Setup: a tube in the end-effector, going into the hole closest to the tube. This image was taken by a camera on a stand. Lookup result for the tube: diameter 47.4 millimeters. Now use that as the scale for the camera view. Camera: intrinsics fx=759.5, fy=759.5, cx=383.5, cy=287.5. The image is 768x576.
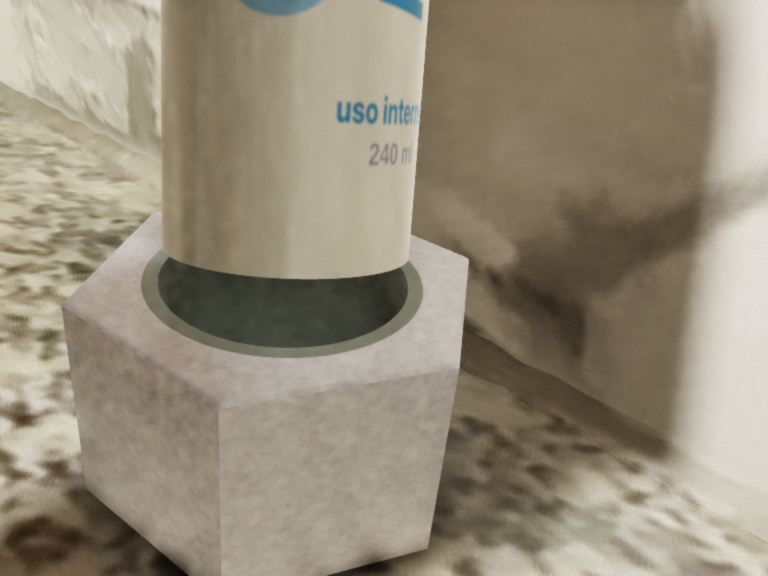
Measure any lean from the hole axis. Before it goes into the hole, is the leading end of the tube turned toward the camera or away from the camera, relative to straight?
toward
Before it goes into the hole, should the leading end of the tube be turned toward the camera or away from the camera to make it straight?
away
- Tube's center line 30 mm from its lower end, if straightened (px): (293, 97)
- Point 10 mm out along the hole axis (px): (287, 232)
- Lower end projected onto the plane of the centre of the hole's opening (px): (286, 277)
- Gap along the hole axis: 7 mm
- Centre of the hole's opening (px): (285, 277)
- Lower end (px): (287, 248)
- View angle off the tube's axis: 78°
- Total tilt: 15°
